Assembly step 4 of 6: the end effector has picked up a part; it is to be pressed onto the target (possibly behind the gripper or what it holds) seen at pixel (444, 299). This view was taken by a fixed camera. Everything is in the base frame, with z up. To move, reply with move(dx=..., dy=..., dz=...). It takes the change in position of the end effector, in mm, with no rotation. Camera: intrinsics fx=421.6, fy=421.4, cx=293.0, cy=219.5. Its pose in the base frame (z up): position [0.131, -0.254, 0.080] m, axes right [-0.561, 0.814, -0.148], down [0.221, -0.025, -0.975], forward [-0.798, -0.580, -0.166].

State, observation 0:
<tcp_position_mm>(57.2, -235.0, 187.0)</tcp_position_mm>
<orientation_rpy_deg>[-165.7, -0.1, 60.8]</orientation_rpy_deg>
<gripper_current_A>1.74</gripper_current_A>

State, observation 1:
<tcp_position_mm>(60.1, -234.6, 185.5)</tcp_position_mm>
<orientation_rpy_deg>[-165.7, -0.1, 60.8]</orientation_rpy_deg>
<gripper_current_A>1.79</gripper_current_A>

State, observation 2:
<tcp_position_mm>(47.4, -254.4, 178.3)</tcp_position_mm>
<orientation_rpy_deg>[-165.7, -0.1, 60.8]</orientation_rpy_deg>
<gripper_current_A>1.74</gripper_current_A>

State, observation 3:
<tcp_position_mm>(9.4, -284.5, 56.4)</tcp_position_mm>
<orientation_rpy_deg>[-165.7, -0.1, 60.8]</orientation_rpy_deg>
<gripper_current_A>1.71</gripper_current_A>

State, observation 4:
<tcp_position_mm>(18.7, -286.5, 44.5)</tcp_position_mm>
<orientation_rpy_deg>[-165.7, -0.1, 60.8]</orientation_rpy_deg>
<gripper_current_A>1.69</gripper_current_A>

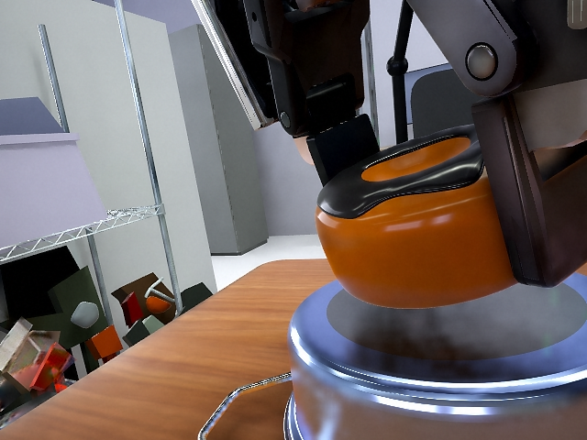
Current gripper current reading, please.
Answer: 1.69 A
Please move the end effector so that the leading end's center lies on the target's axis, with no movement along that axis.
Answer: move(dx=-0.6, dy=-1.4, dz=0.0)
